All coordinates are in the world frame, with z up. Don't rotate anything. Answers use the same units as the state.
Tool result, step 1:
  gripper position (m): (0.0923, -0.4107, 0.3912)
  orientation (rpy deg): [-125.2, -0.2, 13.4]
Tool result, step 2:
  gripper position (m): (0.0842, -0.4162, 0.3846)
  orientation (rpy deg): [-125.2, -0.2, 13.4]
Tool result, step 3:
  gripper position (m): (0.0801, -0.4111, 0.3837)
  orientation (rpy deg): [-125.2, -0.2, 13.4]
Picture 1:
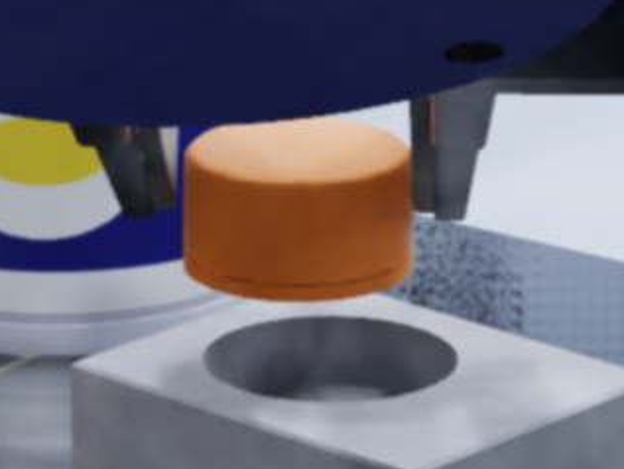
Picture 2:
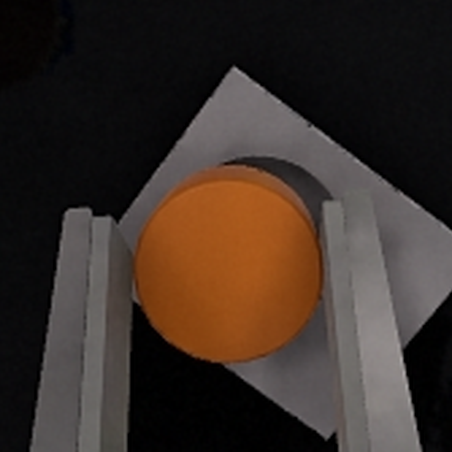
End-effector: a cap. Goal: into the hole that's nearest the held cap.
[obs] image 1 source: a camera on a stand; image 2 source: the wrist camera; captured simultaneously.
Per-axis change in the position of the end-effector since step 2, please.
(-0.0041, 0.0051, -0.0009)
